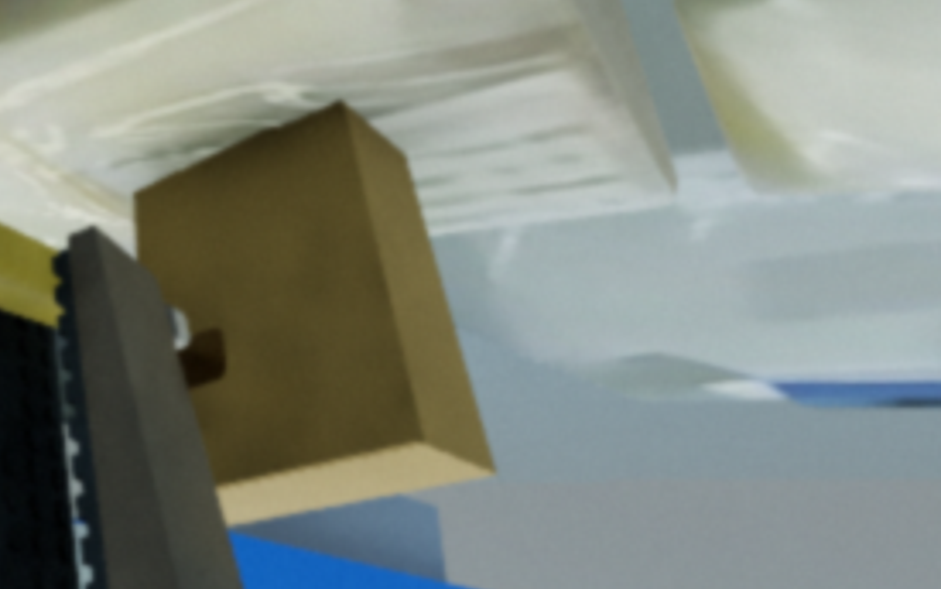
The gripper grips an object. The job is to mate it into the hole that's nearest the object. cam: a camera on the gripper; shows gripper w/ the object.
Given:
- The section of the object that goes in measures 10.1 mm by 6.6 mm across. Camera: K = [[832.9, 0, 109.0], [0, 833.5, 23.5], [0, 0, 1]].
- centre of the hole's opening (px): (197, 359)
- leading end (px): (166, 335)
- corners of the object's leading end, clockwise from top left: (138, 326), (186, 310), (194, 345), (145, 361)
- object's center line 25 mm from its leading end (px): (105, 311)
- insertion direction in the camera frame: [0.69, 0.48, 0.55]
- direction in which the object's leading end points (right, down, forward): [0.44, 0.45, 0.78]
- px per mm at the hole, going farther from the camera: 4.1
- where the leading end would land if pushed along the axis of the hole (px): (201, 350)
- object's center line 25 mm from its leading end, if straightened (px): (69, 295)
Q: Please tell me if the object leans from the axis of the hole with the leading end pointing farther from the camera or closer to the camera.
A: farther
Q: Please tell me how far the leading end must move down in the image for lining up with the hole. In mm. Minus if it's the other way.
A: 1.8
